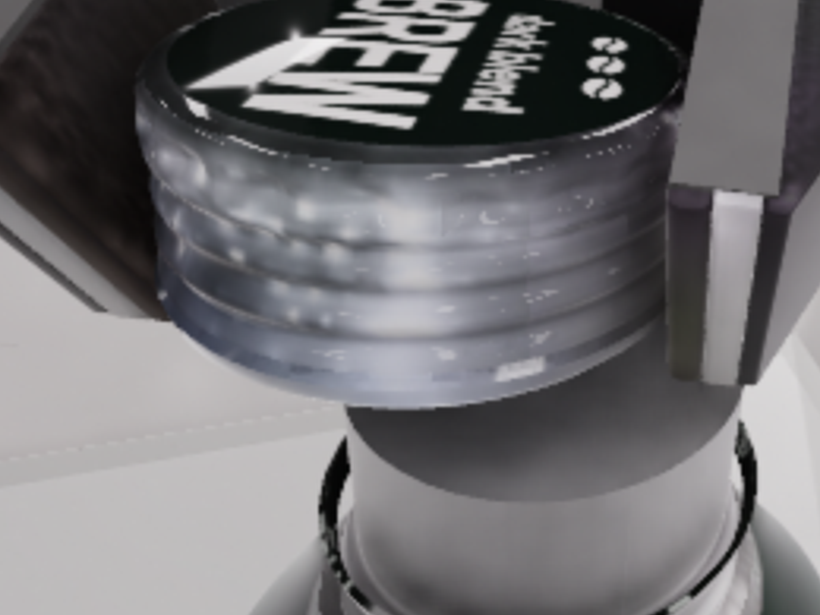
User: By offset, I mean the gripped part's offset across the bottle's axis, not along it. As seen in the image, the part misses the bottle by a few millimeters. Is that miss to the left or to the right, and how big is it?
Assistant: To the left, 8 mm

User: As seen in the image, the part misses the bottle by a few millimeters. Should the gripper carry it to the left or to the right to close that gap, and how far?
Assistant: To the right, 8 mm
